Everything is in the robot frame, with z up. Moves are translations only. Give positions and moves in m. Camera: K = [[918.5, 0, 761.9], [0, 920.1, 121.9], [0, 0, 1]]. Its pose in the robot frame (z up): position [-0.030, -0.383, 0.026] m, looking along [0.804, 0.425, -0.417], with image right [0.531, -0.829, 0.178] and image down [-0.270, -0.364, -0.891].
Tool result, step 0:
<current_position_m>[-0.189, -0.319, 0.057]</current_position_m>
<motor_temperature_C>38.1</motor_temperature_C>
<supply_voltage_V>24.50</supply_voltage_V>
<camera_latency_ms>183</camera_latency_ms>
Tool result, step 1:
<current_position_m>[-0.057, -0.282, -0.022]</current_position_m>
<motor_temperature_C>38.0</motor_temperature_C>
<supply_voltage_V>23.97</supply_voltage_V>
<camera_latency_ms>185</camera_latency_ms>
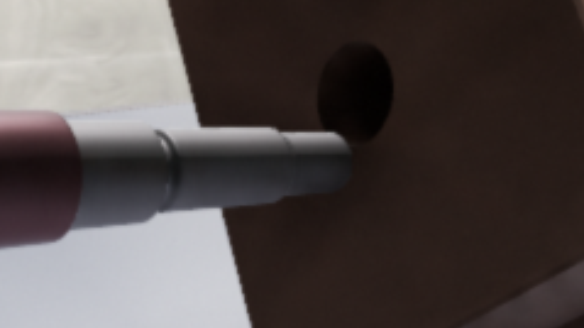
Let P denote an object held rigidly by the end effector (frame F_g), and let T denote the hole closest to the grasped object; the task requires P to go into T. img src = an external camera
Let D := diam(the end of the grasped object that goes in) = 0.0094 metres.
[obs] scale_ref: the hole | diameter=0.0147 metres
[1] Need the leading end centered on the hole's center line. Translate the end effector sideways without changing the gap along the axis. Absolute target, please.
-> [-0.054, -0.277, -0.014]
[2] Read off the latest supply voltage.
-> 23.97 V
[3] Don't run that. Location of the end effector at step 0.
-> [-0.189, -0.319, 0.057]
